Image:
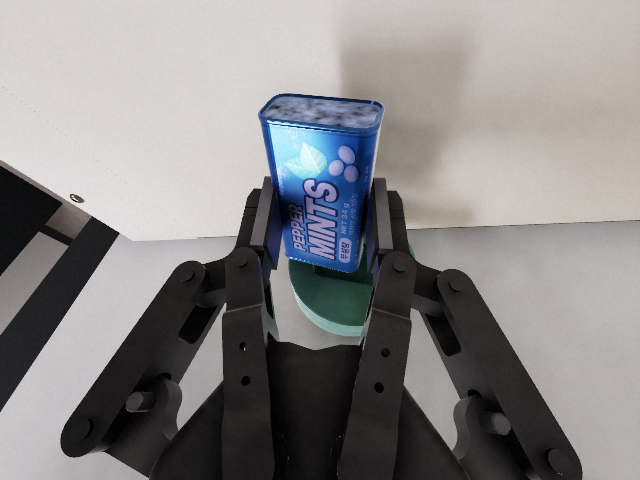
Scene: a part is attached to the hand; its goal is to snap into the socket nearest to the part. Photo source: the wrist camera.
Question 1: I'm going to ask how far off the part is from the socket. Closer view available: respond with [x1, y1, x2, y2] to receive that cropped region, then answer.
[150, 30, 470, 350]
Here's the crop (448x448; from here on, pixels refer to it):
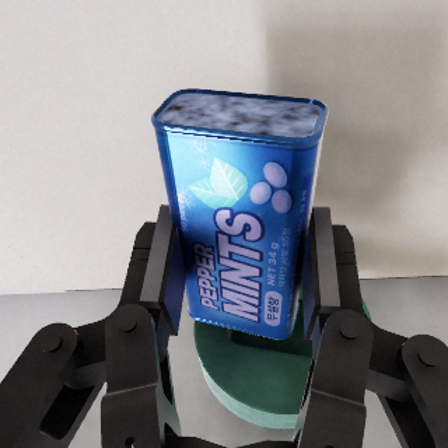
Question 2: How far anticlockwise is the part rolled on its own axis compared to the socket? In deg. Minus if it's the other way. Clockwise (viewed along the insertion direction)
-5
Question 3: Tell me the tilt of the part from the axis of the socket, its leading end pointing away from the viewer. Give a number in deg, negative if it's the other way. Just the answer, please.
-10
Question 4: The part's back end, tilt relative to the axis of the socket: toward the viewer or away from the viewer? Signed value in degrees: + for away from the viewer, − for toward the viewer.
10
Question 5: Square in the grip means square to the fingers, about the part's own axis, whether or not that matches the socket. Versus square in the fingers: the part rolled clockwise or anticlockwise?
clockwise
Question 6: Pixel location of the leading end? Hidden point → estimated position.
[243, 308]
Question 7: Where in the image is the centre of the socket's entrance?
[282, 323]
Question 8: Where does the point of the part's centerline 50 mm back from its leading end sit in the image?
[244, 203]
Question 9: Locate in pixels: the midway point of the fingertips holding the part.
[244, 236]
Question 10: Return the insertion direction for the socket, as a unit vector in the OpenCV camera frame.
[0.02, 0.51, 0.86]
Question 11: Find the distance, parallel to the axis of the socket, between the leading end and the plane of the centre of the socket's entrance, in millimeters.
13.1 mm
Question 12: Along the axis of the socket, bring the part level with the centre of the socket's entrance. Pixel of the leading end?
[243, 322]
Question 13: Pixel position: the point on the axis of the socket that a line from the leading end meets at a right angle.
[285, 308]
